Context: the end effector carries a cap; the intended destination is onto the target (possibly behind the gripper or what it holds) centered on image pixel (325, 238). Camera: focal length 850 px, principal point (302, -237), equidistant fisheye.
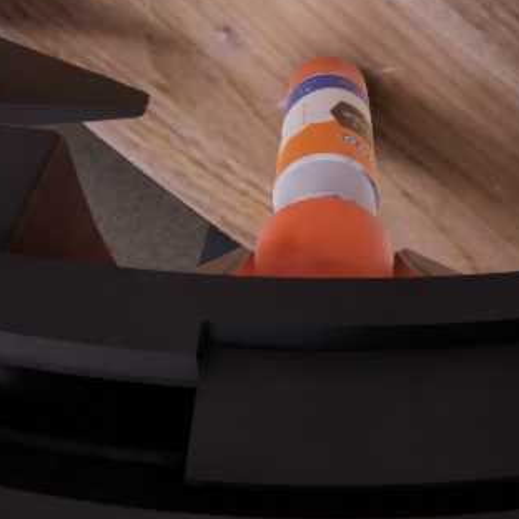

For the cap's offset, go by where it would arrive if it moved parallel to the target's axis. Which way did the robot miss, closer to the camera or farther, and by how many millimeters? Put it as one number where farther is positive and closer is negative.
-11.0 mm
